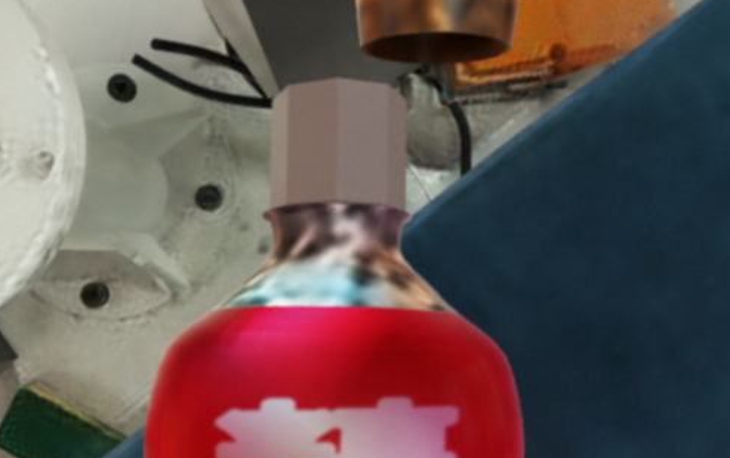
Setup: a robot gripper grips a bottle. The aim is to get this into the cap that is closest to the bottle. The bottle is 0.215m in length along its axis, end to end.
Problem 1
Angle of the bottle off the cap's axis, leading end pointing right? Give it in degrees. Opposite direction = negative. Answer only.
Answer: -1
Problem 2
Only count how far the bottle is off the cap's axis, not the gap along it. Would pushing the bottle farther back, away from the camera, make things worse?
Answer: No
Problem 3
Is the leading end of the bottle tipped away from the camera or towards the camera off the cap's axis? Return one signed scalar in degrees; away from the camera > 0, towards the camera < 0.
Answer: 8
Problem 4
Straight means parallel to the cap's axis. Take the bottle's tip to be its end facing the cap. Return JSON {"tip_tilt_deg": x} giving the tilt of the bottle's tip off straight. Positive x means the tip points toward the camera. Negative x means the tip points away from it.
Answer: {"tip_tilt_deg": -8}
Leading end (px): x=338, y=100
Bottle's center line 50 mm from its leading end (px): x=333, y=368
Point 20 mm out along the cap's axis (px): x=430, y=156
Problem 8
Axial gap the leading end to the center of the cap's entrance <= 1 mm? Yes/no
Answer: No
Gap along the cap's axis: 10.0 mm
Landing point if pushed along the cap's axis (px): x=340, y=45
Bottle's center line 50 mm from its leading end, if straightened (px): x=330, y=366
